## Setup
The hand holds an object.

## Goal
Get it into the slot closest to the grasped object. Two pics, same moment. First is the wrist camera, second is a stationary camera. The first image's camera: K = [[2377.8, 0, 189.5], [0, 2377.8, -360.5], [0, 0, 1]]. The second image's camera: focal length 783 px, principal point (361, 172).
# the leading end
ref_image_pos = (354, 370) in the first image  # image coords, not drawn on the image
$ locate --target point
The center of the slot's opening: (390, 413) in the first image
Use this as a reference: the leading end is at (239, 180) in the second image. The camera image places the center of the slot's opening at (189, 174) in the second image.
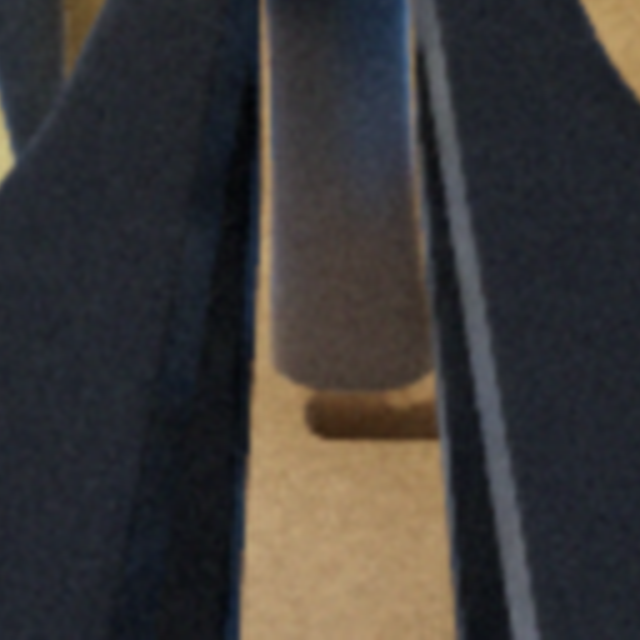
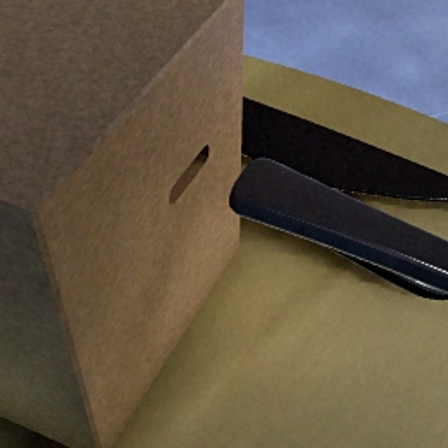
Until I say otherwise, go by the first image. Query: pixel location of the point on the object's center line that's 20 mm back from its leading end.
(350, 246)
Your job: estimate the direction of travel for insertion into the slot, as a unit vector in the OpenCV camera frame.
[0.07, 0.64, 0.76]
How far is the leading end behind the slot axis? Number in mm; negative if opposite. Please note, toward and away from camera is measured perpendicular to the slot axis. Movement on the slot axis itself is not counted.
0.2
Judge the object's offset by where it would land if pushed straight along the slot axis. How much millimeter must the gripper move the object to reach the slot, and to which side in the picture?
2.9 mm to the right
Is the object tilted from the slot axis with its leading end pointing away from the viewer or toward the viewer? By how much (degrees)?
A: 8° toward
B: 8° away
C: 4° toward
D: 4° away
C
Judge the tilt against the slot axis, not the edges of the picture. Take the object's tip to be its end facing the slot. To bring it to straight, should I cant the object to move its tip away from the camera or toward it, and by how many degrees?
Tip away from the camera, 4°
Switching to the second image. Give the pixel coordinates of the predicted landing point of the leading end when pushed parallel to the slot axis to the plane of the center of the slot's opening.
(197, 164)
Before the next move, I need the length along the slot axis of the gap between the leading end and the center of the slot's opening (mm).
8.6 mm
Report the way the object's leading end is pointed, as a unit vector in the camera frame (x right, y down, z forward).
[-0.92, -0.38, 0.11]
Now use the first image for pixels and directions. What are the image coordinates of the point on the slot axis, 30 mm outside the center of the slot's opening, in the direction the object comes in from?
(389, 256)
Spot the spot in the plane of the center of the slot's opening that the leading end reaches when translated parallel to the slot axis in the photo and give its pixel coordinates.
(356, 411)
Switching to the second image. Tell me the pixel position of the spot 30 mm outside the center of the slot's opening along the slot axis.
(342, 231)
